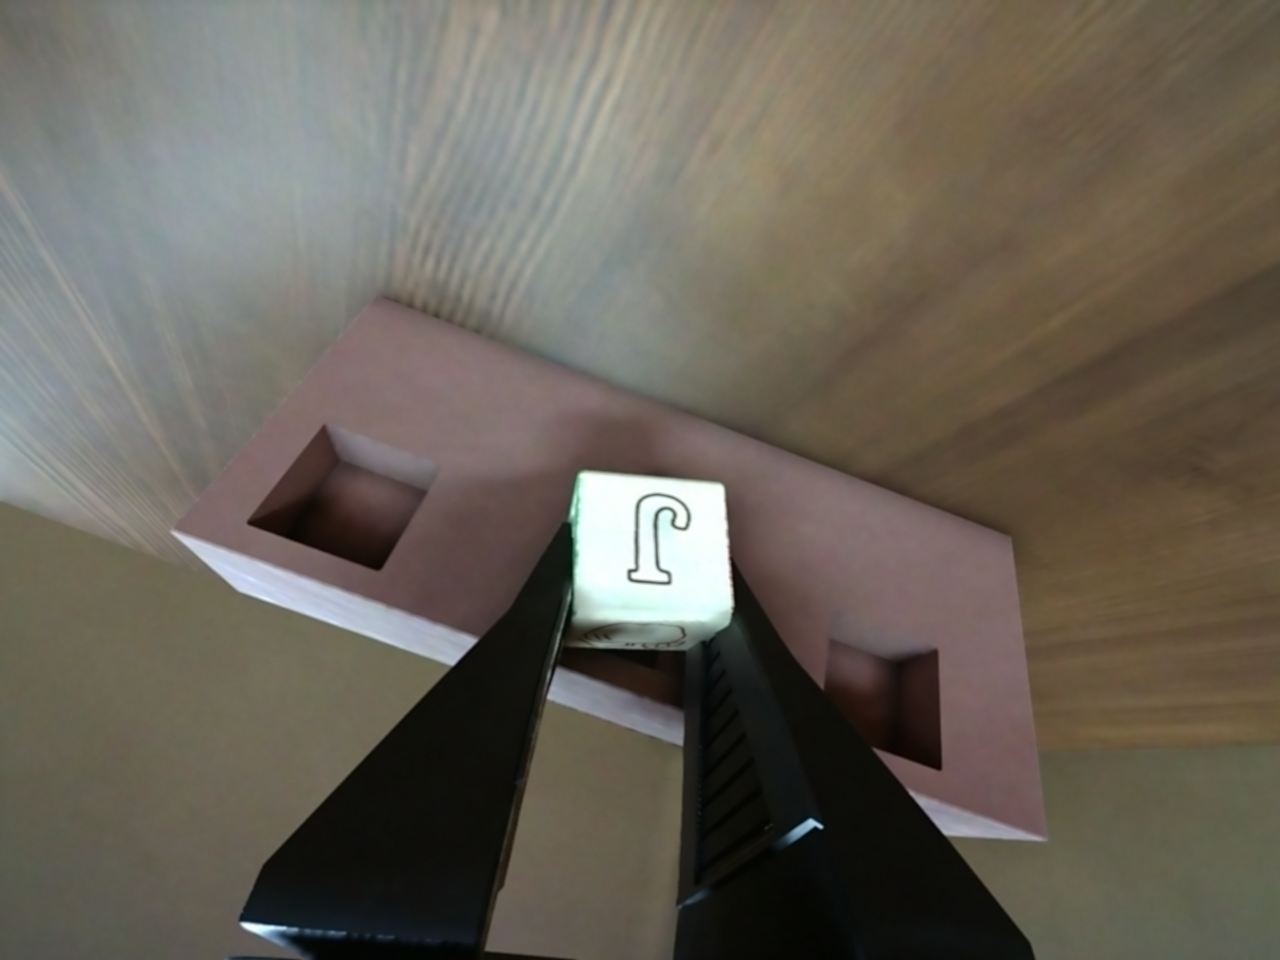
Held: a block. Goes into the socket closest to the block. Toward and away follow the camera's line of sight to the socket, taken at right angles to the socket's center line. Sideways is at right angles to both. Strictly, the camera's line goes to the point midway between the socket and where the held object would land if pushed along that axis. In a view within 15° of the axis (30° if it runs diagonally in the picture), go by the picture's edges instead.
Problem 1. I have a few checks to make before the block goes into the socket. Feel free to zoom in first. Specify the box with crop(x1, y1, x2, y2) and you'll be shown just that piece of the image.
crop(460, 480, 790, 810)
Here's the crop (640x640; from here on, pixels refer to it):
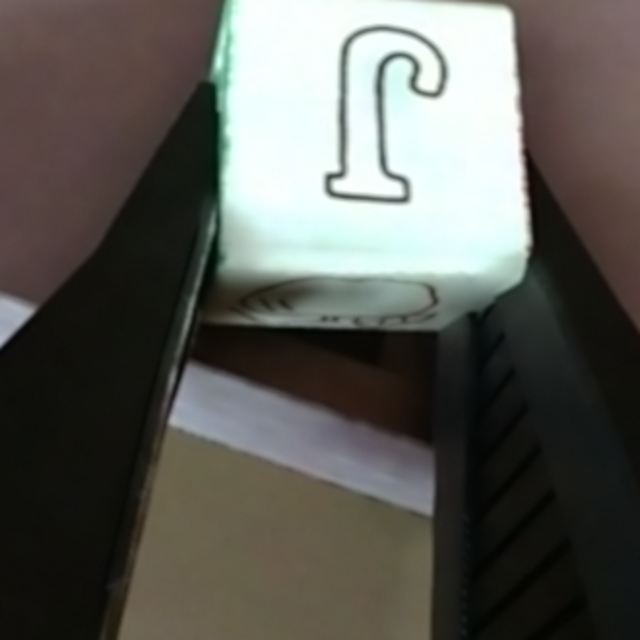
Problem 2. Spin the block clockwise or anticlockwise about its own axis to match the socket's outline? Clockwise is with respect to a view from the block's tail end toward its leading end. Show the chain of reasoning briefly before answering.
Across its leading end, its midline runs from (200, 197) to (444, 210)
Matched to the socket, that would run from (208, 162) to (441, 245)
So it's rolled about 17° anticlockwise
Answer: Clockwise
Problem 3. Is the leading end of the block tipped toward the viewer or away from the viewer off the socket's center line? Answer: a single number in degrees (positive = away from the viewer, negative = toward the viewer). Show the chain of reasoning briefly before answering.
If it were straight, the block would be seen about 23° from end-on
It's seen about 19° from end-on
Its tail end leans 23 - 19 = 4° toward the viewer, so its leading end points away from the viewer
Answer: 4
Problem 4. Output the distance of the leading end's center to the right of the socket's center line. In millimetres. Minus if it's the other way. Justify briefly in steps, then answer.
Leading end at (325, 204), socket at (317, 216)
Gap along the axis ≈ 4.0 mm
Pushed straight in, it lands at (318, 215)
Its miss has a component of 0.6 px to the right
Scale that way ≈ 7.99 px/mm
Offset = 0.6 / 7.99 = 0.1 mm
Answer: 0.1
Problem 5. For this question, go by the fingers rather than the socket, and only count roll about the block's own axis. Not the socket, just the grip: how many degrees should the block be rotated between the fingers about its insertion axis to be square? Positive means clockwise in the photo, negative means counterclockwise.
7°
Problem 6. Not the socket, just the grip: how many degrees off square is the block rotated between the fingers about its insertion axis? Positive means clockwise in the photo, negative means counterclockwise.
-7°
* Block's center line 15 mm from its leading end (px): (349, 166)
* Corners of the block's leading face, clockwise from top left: (207, 83), (439, 100), (450, 333), (193, 324)
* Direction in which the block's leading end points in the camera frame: [-0.20, 0.45, 0.87]
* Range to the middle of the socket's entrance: 13.6 cm
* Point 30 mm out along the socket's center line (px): (377, 118)
